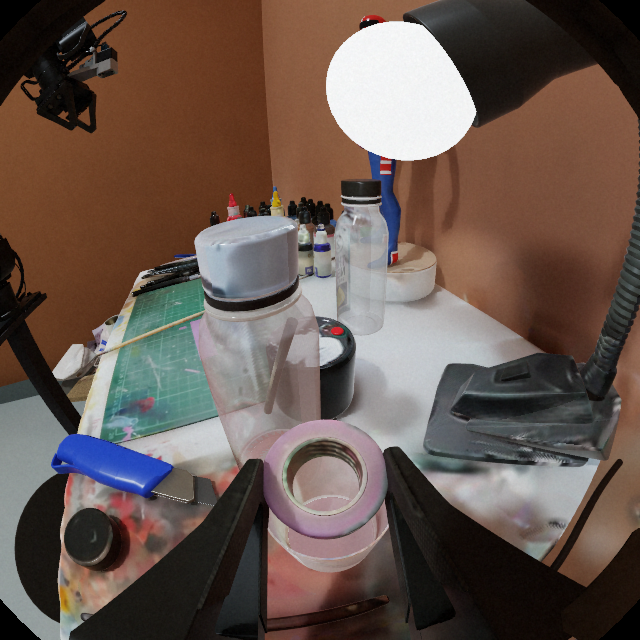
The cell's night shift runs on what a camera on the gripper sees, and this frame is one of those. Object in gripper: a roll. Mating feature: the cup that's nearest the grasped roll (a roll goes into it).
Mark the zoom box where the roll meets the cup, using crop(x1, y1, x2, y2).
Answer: crop(200, 360, 430, 590)
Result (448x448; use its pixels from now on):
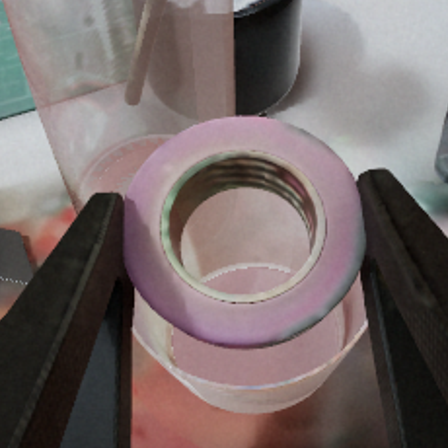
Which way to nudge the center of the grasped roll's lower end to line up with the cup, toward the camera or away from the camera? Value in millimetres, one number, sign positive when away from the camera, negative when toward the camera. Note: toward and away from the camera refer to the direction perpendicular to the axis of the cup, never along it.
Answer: -1.2
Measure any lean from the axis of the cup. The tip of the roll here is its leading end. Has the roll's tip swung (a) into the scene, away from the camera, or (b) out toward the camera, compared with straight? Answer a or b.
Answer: a
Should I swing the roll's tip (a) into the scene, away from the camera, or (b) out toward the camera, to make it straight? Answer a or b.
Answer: b
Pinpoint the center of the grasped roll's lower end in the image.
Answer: [245, 245]
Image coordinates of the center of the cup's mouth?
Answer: [248, 264]
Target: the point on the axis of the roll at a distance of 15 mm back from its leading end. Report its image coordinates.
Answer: [243, 226]
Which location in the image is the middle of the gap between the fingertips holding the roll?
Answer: [241, 204]
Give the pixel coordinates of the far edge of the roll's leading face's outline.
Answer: [237, 150]
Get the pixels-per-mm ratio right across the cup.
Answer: 4.9
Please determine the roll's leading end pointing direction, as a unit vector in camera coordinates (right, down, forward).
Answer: [0.04, 0.71, 0.70]
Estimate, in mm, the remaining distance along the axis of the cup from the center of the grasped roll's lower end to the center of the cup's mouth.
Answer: 6.9 mm
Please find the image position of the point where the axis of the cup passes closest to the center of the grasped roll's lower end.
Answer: [247, 250]
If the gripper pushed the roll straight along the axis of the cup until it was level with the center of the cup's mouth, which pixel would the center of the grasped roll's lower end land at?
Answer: [246, 259]
